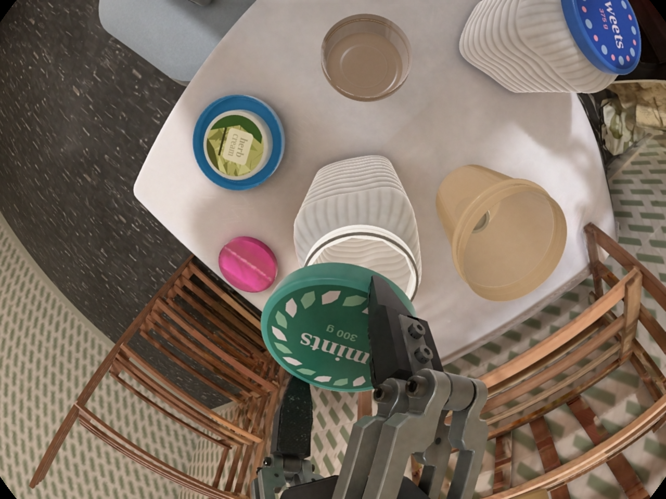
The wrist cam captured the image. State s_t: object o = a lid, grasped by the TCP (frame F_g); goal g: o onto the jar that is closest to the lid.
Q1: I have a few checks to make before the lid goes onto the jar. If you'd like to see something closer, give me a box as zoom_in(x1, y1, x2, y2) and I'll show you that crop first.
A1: zoom_in(230, 190, 500, 460)
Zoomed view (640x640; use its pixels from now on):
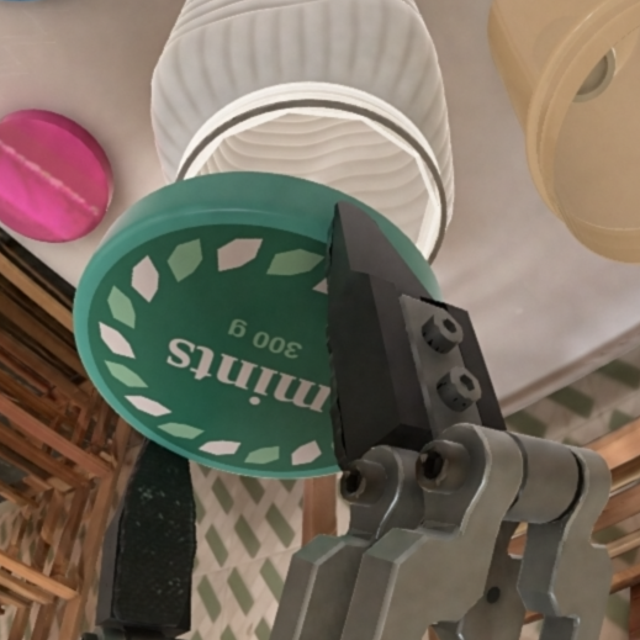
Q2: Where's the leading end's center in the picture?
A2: [261, 332]
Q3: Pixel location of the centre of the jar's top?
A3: [308, 227]
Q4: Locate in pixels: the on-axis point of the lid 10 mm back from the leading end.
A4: [254, 361]
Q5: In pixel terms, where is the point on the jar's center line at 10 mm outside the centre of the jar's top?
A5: [308, 248]
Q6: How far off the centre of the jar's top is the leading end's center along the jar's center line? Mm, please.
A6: 50.1 mm
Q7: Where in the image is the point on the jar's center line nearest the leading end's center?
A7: [307, 348]
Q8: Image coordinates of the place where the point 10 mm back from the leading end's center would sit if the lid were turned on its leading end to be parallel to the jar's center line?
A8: [258, 363]
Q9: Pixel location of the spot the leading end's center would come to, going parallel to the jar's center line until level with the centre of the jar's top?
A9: [271, 212]
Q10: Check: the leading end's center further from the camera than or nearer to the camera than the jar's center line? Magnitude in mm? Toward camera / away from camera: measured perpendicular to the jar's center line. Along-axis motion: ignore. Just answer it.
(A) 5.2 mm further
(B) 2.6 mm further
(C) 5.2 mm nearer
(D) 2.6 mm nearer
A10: C
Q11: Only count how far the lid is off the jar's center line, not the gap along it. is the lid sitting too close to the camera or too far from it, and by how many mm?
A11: too close to the camera, 5.2 mm
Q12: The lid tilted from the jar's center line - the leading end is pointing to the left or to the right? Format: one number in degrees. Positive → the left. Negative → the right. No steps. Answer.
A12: -5.9
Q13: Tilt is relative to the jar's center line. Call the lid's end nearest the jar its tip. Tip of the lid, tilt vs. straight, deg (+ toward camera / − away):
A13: -3.6°
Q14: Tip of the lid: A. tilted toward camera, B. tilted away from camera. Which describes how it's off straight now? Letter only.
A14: B
